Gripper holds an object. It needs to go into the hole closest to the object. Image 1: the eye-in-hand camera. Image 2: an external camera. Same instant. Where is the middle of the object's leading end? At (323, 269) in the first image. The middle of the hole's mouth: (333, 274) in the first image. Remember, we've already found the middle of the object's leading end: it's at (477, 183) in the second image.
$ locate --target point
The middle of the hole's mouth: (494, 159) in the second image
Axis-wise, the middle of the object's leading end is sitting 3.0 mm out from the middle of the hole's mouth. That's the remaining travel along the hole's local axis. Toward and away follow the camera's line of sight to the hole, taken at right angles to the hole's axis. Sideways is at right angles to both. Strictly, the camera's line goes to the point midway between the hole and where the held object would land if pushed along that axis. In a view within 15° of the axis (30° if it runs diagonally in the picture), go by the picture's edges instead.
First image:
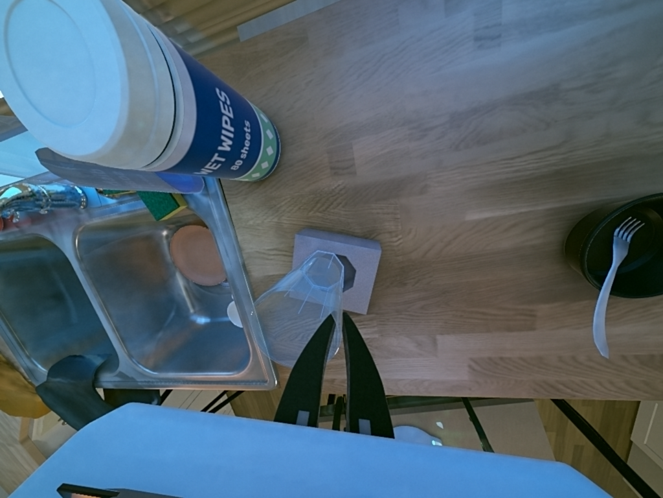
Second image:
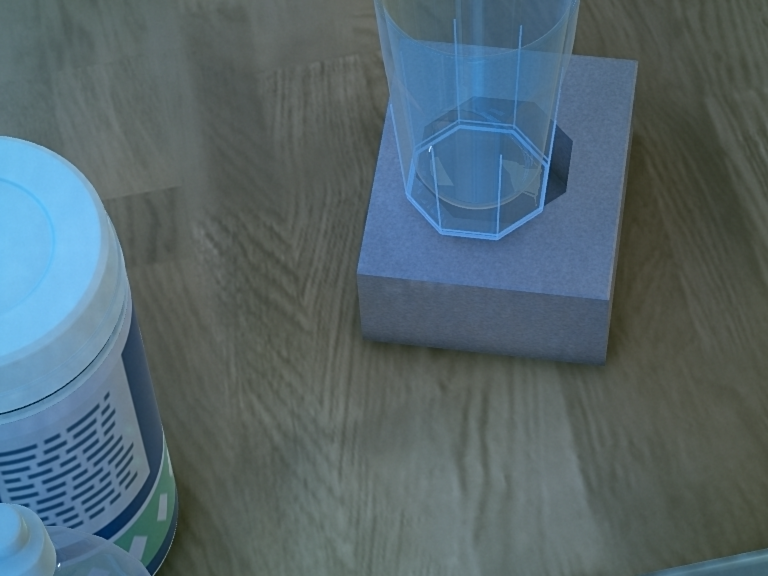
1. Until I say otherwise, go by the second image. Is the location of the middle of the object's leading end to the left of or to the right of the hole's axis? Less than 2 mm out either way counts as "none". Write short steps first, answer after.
Leading end at (477, 183), hole at (494, 159)
Gap along the axis ≈ 3.0 mm
Pushed straight in, it lands at (478, 187)
Its miss has a component of 16.9 px to the left
Scale that way ≈ 2.36 px/mm
Offset = 16.9 / 2.36 = 7.2 mm
So: Left
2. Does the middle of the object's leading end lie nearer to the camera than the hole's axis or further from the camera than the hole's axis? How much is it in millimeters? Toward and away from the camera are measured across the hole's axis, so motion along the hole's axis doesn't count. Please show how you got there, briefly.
The second image: leading end at (477, 183), hole at (494, 159)
The first image: leading end at (323, 269), hole at (333, 274)
Let g be the gap along the axis, d the offset away from the second image's camera, and s the offset to the right in the second image
s ≈ -7.2 mm
In the second image it looks -10.1 mm out along the axis: 0.58 g + 0.81 d = -10.1
In the first image it looks -16.0 mm across the axis (right is positive): 0.95 d + 0.32 s = -16.0
Solving: g = 2.7 mm, d = -14.4 mm
So: Nearer, 14.4 mm
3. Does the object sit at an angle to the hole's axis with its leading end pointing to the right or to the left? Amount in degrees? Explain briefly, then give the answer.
Leading end at (477, 183)
50 mm back along its center line: (477, 111)
If it were straight, that would be at (476, 112)
The difference has a component of 1.0 px to the right
At about 2.47 px/mm, that's 1.0 / 2.47 = 0.4 mm
Its tail end leans asin(0.4 / 50) = 0° that way
So: 0°
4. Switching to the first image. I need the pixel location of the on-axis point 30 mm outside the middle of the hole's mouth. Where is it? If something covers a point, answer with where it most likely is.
(329, 283)
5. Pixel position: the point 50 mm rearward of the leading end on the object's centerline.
(315, 285)
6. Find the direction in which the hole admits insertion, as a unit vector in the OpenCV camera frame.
[0.17, -0.28, 0.95]
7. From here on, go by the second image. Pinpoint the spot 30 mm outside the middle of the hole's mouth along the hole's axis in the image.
(494, 116)
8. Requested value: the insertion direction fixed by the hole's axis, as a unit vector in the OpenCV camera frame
[0.04, 0.54, 0.84]
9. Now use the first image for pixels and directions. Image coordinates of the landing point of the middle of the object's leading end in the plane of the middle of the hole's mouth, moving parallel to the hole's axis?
(323, 269)
